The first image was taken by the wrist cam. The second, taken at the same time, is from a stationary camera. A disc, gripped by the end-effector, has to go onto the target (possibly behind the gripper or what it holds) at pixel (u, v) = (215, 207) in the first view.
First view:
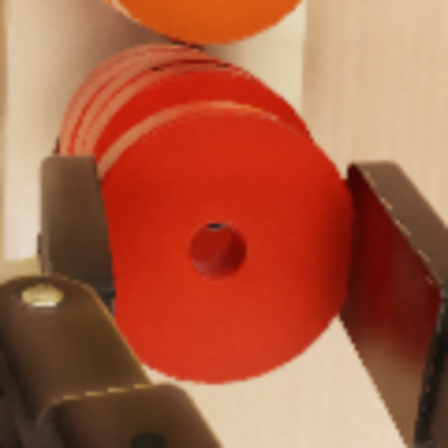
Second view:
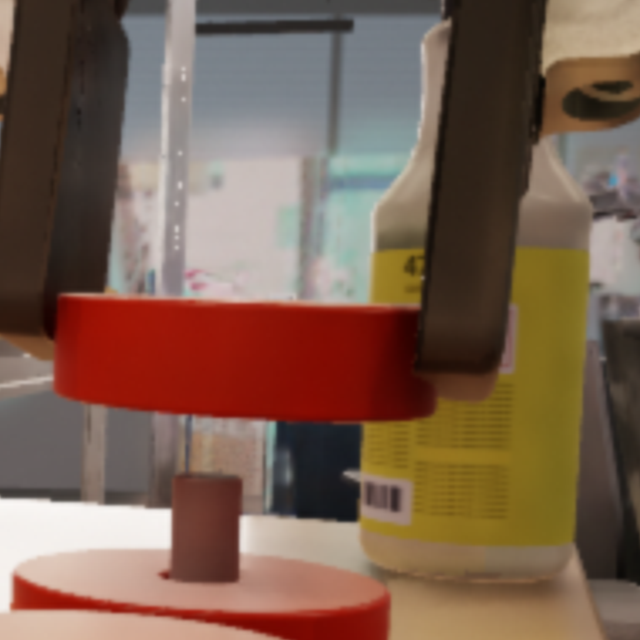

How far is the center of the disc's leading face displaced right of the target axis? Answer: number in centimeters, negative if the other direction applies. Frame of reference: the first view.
-0.23

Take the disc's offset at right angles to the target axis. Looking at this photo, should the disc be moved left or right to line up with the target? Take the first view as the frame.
It should be moved right.

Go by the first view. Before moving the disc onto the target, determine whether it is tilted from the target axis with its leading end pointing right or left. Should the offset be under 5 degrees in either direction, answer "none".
none

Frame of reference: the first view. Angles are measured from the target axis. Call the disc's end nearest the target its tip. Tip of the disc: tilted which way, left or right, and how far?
2° to the right

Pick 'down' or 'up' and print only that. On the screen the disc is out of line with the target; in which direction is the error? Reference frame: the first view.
down

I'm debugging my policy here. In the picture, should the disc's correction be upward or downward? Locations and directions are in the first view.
Upward

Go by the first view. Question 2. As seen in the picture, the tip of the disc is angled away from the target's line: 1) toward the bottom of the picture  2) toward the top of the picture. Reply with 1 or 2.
1

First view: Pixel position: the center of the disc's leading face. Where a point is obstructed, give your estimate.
(209, 234)

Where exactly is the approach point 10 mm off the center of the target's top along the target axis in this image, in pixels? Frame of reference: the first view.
(230, 223)

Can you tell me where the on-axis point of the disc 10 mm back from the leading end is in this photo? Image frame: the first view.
(222, 250)

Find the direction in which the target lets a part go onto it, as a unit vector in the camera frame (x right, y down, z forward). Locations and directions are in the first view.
[-0.13, -0.15, 0.98]

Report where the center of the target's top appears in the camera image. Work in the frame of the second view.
(207, 474)

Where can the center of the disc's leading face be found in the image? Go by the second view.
(237, 402)

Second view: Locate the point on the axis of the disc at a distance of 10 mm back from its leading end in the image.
(244, 302)

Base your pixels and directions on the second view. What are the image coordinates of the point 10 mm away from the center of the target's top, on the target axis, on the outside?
(211, 374)

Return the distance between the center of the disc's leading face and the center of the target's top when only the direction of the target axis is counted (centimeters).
0.72 cm

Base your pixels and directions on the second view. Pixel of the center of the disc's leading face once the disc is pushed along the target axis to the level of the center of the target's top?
(234, 474)

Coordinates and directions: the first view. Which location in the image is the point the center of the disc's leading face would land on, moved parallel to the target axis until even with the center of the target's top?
(198, 222)

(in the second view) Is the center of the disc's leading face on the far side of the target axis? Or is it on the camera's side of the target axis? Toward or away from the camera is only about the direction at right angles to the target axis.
far side
